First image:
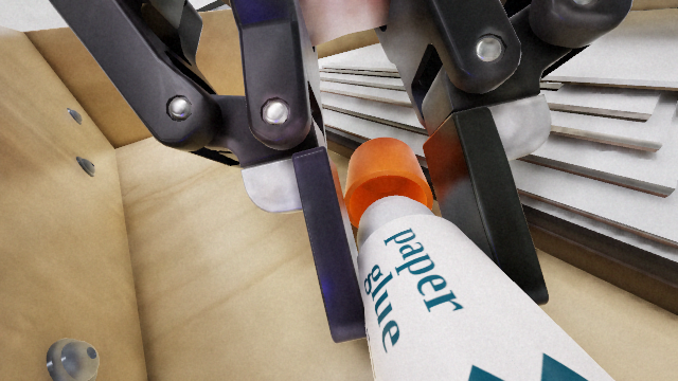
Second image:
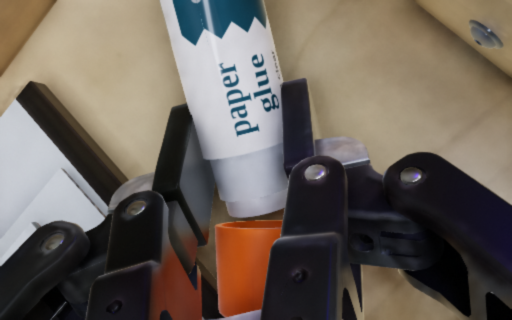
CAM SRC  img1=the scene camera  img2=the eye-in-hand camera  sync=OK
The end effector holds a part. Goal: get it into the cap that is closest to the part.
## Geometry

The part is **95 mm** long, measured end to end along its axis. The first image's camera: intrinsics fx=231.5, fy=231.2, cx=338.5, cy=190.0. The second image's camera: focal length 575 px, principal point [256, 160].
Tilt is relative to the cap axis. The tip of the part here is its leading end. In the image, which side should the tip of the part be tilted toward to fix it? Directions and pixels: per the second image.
Left

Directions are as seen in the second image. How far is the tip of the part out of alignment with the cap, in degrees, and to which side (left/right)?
13 degrees, right

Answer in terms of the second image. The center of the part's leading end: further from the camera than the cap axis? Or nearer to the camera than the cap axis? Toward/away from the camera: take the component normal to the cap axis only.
Further

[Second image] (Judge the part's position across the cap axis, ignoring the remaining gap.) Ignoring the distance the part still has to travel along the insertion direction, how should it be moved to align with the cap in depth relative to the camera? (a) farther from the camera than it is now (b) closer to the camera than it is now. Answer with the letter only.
b

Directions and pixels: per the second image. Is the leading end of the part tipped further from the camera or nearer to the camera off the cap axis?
Further

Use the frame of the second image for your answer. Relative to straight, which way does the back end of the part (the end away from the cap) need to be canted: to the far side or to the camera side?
Far side
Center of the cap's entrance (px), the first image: [387, 207]
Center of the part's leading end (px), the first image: [392, 226]
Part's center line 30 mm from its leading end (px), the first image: [435, 310]
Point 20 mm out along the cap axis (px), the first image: [394, 260]
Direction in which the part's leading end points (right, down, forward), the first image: [-0.05, -0.37, 0.93]
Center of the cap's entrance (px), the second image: [265, 224]
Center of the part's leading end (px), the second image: [264, 204]
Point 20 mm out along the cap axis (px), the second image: [263, 151]
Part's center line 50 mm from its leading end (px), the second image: [218, 27]
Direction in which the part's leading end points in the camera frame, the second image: [0.24, 0.95, 0.17]
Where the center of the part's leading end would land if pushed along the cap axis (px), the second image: [264, 223]
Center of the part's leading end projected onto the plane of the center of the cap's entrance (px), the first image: [390, 214]

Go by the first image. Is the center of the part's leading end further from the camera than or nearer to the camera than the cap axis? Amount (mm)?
Further, 3.6 mm
